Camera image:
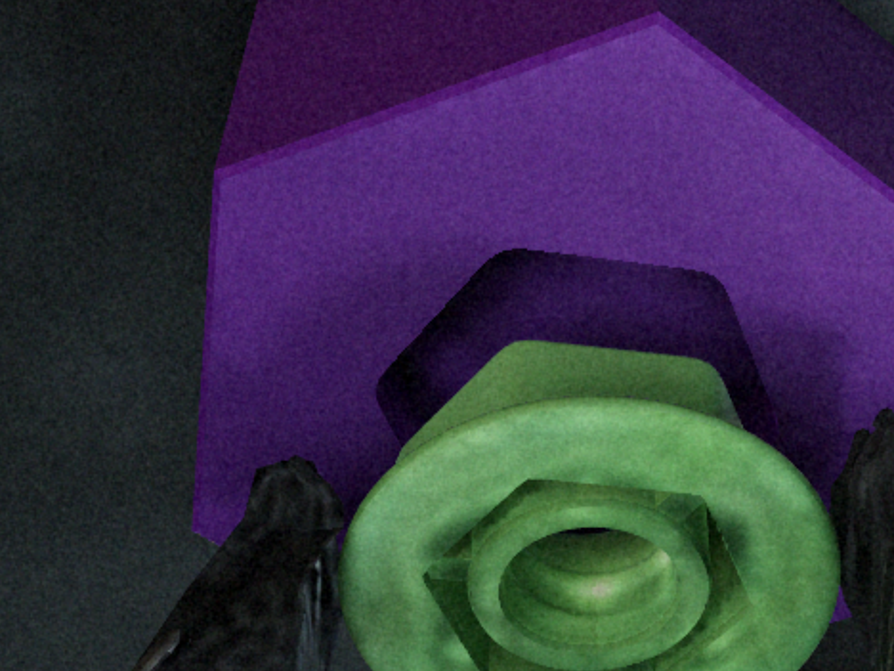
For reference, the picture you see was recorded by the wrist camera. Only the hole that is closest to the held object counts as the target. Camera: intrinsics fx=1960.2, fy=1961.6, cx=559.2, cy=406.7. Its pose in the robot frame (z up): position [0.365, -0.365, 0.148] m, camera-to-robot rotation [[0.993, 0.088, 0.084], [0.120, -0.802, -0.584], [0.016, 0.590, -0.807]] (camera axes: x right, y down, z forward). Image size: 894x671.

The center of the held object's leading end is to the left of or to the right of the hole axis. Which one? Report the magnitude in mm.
0.2 mm right
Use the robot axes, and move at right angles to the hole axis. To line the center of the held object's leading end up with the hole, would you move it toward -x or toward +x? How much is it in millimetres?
0.7 mm -x
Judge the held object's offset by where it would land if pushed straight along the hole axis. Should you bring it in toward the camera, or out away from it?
In toward the camera
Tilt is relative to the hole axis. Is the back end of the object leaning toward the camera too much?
No
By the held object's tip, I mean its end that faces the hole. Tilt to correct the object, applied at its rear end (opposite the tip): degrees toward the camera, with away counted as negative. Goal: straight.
5°
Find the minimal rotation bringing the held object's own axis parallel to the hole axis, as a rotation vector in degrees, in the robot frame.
[-5, -1, 0]
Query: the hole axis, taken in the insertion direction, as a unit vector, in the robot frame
[0.00, 0.00, -1.00]
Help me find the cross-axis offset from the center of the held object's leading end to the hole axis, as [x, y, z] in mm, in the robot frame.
[-0.7, 2.9, 0.0]
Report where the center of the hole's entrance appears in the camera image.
[578, 411]
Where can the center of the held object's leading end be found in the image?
[584, 469]
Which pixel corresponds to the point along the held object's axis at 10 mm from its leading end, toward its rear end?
[588, 568]
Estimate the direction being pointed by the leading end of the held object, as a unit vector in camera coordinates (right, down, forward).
[-0.02, -0.66, 0.75]
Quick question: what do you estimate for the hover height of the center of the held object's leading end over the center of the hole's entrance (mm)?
3.1
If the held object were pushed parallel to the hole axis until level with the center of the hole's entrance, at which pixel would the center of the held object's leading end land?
[583, 443]
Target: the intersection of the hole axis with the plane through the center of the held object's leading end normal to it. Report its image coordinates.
[579, 437]
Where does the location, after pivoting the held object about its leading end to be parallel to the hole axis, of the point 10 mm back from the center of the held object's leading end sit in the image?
[587, 558]
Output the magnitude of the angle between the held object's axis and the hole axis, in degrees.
5
